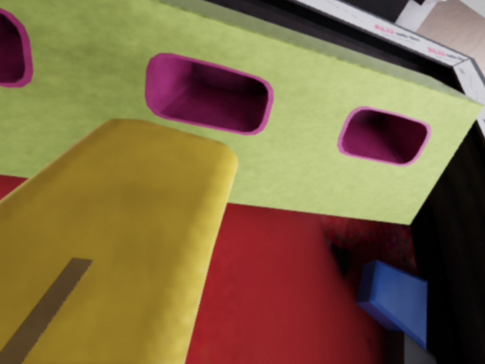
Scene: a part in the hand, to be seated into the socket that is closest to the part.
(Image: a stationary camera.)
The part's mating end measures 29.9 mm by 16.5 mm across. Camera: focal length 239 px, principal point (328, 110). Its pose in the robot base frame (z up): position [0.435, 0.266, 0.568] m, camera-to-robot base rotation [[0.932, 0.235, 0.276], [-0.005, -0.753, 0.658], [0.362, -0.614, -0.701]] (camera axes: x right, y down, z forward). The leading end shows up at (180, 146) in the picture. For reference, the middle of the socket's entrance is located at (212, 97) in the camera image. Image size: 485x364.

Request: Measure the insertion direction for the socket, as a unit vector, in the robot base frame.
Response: [0.00, 0.90, -0.43]

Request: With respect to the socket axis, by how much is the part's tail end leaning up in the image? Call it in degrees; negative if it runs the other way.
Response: -9.9

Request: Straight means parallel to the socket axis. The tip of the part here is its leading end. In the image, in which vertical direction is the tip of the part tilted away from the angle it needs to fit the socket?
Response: Up

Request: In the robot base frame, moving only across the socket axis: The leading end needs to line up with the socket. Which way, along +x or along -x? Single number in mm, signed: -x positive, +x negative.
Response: -0.3

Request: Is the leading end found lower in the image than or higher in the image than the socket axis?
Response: lower

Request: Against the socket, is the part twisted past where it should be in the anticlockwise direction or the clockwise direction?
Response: clockwise

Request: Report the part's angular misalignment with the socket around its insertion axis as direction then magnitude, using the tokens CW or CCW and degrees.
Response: CW 5.5

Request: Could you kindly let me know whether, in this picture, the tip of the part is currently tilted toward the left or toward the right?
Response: The tip is tilted toward the right.

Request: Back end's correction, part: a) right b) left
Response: a

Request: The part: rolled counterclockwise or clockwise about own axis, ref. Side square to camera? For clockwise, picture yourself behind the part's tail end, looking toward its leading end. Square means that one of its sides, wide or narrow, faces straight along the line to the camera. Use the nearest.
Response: counterclockwise
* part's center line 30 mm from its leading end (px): (71, 309)
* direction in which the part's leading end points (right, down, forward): [-0.05, -0.57, 0.82]
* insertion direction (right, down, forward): [-0.16, -0.42, 0.89]
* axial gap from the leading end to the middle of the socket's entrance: 24.2 mm
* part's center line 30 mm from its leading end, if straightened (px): (79, 285)
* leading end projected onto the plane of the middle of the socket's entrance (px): (209, 104)
